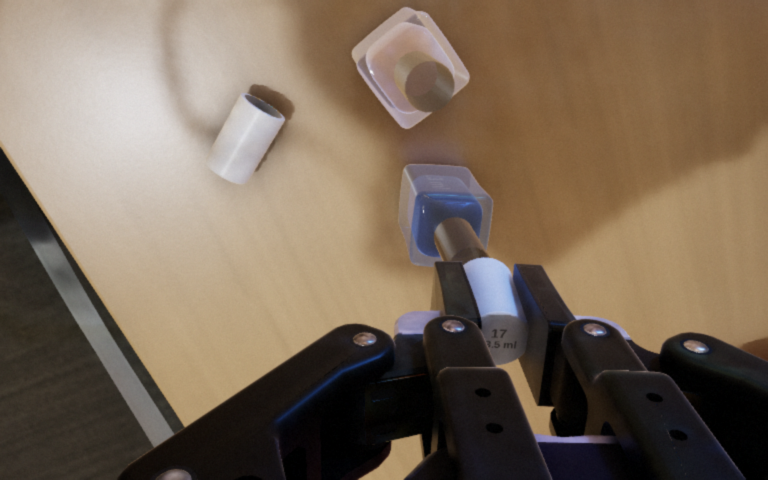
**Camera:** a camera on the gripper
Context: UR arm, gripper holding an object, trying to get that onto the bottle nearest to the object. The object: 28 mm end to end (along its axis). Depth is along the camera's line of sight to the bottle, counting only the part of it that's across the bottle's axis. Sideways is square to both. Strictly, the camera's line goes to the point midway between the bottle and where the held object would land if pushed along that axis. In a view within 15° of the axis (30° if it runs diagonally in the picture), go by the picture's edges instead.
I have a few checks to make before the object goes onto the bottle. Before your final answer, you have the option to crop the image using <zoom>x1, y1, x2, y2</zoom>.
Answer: <zoom>400, 240, 530, 370</zoom>
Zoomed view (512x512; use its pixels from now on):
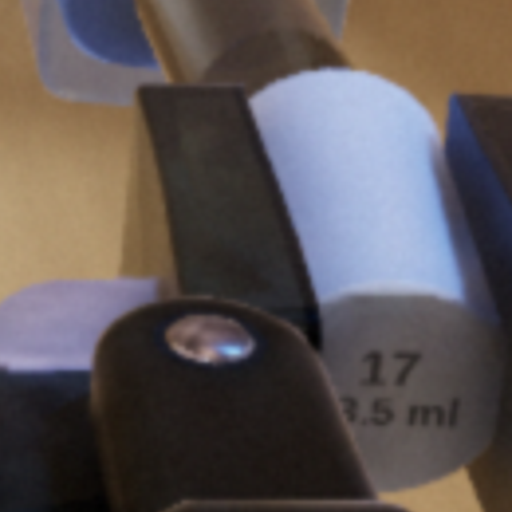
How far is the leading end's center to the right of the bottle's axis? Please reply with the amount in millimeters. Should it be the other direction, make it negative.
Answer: 1.1
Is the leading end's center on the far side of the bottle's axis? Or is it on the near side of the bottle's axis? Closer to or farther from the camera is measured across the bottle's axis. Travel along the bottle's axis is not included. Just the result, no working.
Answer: far side
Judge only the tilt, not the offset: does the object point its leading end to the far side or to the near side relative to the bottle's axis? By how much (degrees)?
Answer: near side, 1°
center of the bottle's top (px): (276, 109)
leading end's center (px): (325, 170)
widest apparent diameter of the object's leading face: 236 px
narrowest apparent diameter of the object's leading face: 198 px
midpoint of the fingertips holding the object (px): (333, 217)
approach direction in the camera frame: [-0.09, -0.38, 0.92]
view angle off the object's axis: 32°
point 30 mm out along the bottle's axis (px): (383, 311)
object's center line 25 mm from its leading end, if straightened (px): (420, 346)
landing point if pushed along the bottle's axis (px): (311, 143)
